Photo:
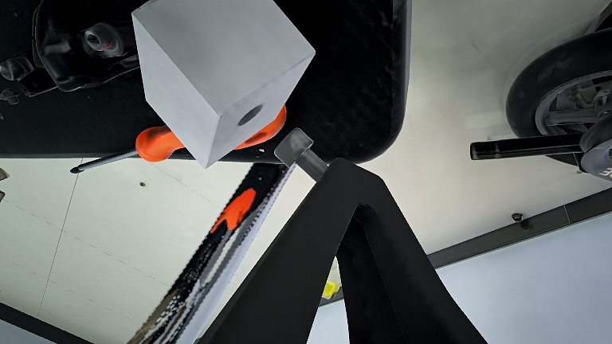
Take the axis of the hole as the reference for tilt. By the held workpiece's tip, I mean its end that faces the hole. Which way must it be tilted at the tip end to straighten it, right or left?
right
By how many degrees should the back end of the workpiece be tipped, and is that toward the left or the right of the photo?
7°, toward the left.
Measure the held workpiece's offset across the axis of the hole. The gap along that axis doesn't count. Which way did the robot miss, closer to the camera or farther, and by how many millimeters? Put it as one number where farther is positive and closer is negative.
-16.1 mm
